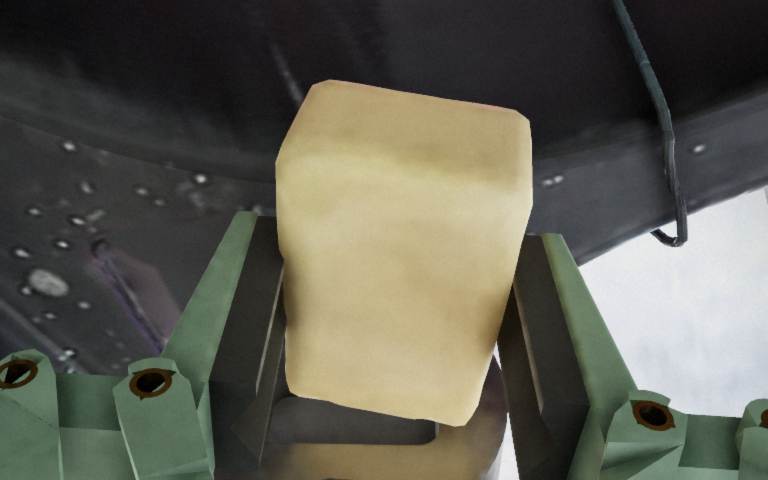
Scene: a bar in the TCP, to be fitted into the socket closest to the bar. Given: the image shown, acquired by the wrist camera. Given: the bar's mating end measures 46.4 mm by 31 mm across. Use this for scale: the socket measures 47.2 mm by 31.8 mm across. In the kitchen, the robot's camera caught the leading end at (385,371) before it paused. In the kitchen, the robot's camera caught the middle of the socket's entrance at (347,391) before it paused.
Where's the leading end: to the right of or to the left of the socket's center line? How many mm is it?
10 mm right
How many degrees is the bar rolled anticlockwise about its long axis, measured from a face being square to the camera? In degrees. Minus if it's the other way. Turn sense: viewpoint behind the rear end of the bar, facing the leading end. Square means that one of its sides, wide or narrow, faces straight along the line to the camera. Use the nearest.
-4
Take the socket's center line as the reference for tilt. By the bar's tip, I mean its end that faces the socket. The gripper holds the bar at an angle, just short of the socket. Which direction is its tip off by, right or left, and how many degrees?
Left, 6 degrees
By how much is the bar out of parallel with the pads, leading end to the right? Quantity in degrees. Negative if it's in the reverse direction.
0
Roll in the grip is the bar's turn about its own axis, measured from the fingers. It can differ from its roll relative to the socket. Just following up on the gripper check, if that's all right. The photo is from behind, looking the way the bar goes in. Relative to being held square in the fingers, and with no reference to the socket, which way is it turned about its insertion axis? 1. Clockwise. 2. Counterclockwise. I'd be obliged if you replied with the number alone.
1
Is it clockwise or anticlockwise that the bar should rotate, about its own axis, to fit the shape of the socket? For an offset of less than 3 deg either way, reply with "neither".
Anticlockwise
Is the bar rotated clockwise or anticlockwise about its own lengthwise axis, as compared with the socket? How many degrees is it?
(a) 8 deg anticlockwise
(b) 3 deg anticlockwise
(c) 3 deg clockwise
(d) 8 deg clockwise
d
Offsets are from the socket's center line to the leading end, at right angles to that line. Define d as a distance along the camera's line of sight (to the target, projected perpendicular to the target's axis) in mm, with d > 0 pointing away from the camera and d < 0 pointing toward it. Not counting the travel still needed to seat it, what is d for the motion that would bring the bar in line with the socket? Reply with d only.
1
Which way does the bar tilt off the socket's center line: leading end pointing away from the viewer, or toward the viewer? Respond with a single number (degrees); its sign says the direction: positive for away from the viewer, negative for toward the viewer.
1
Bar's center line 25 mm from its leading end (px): (394,301)
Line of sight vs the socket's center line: 38 deg
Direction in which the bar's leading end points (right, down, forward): [-0.08, 0.75, 0.66]
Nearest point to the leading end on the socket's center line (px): (345,369)
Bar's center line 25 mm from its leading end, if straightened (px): (383,300)
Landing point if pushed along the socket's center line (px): (386,393)
